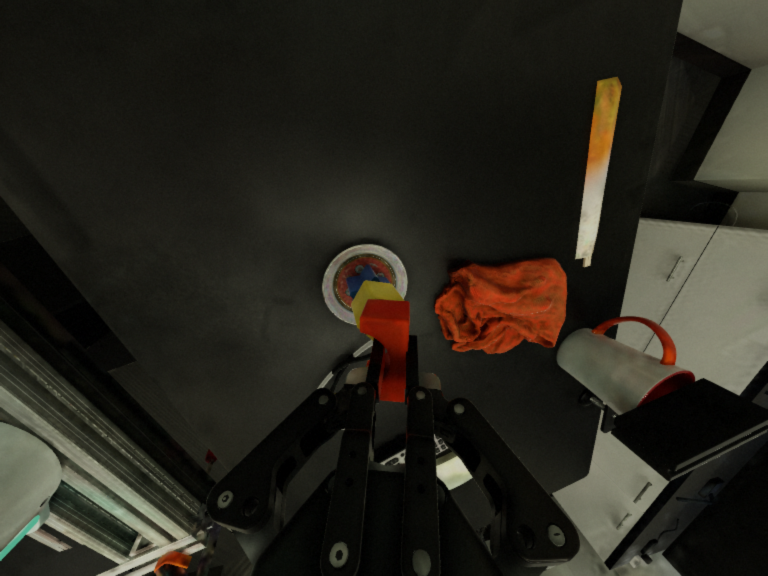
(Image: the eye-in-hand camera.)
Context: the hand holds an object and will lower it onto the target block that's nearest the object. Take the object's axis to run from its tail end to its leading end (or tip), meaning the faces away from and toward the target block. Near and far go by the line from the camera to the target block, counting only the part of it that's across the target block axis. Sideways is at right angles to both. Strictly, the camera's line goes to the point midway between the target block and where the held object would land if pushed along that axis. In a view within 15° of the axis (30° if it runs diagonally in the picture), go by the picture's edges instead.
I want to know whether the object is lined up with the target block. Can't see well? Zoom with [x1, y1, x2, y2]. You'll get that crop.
[330, 250, 470, 390]
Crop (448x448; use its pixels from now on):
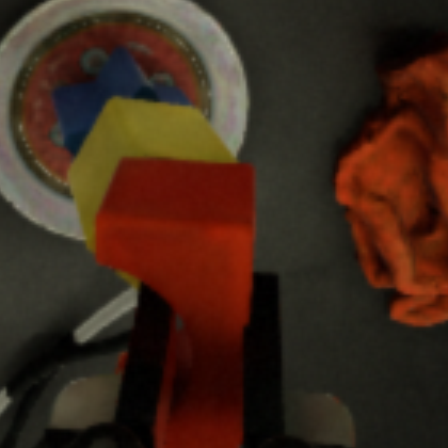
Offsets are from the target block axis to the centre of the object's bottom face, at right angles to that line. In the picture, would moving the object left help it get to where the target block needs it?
No
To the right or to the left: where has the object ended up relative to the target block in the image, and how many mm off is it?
To the left, 3.6 mm
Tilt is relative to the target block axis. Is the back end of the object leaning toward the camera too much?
Yes
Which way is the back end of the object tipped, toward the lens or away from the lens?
Toward the lens
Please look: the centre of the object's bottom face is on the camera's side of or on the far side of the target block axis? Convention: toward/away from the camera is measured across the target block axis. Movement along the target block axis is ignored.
far side
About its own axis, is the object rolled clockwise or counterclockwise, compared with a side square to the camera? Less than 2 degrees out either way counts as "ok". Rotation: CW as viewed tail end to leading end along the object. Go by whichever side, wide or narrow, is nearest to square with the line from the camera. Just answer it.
counterclockwise
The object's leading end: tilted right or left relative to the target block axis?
right
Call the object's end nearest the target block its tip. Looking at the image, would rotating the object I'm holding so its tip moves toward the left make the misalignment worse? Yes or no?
No
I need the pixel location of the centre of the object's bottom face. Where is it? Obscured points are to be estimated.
(183, 281)
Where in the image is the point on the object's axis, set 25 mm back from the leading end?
(173, 347)
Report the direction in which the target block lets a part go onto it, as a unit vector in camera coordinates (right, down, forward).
[-0.24, -0.36, 0.90]
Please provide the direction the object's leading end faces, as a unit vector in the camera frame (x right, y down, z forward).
[0.10, -0.34, 0.94]
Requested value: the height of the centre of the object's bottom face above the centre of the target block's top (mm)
8.9 mm
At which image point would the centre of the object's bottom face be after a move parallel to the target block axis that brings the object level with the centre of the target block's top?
(173, 261)
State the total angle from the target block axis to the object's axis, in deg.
20 degrees
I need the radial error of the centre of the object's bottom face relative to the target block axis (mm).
8.7 mm
